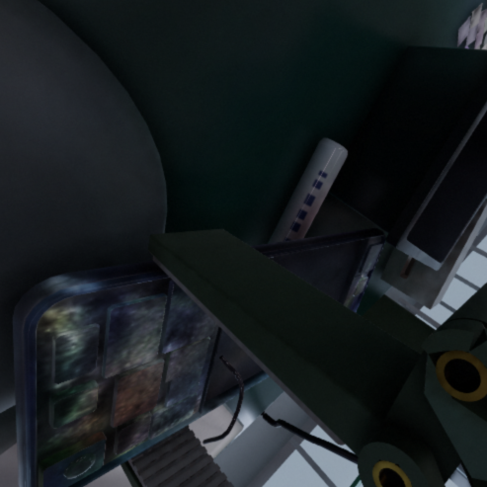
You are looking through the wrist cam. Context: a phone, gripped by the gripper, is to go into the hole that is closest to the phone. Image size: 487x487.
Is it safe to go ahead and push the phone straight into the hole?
No. Move the phone 15 mm toward the top of the picture and 10 mm away from the viewer. Then slide it straight in.

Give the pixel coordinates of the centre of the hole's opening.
(418, 244)

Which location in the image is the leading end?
(363, 281)

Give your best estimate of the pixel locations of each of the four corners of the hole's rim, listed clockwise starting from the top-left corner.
(431, 207), (439, 211), (406, 279), (399, 275)

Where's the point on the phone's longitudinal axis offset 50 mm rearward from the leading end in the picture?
(317, 299)

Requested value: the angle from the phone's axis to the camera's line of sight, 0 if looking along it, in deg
32°

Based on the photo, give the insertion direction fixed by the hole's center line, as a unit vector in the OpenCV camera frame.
[0.60, -0.11, 0.80]

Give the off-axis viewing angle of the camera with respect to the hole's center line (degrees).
22°

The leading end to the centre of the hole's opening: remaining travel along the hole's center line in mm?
Hard to tell from this far: probably 119 to 154 mm. A closer look would settle it.

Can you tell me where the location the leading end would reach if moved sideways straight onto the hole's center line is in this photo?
(345, 263)

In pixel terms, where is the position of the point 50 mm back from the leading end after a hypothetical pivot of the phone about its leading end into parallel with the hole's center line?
(316, 298)

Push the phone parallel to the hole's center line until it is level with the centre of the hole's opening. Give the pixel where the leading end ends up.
(432, 256)
